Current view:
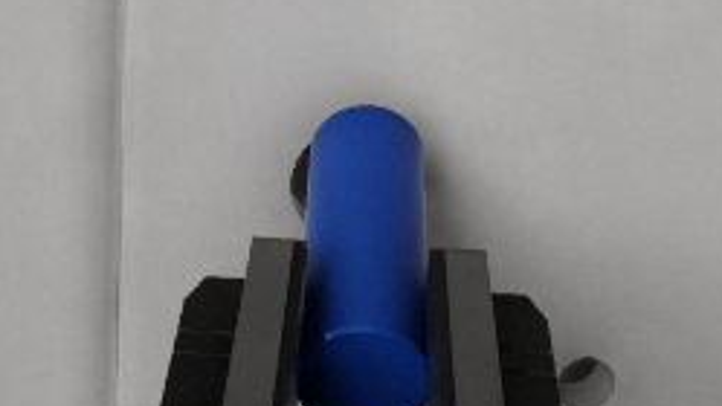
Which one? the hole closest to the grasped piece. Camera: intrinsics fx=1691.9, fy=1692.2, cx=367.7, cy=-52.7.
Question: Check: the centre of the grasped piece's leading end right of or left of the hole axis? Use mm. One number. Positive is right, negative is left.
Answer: 3.8
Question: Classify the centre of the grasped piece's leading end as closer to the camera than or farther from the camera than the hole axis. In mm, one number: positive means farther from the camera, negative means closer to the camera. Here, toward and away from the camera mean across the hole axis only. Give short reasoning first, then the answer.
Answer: Leading end at [366, 151], hole at [351, 184]
Gap along the axis ≈ 2.5 mm
Pushed straight in, it lands at [364, 145]
Its miss has a component of 31.0 px closer to the camera
Scale that way ≈ 6.52 px/mm
Offset = 31.0 / 6.52 = 4.8 mm
So: -4.8
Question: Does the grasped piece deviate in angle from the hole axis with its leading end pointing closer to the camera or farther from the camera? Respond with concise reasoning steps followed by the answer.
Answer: Leading end at [366, 151]
30 mm back along its center line: [364, 282]
If it were straight, that would be at [400, 231]
The difference has a component of 37.4 px farther from the camera
At about 7.35 px/mm, that's 37.4 / 7.35 = 5.1 mm
Its tail end leans asin(5.1 / 30) = 10° that way, so its leading end points closer to the camera
So: closer
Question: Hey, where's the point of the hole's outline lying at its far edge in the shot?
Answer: [371, 236]
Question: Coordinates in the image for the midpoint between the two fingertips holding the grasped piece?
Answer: [363, 341]
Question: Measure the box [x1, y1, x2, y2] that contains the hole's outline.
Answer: [291, 127, 410, 240]
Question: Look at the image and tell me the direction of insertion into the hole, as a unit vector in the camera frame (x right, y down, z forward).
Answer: [-0.14, -0.22, 0.97]
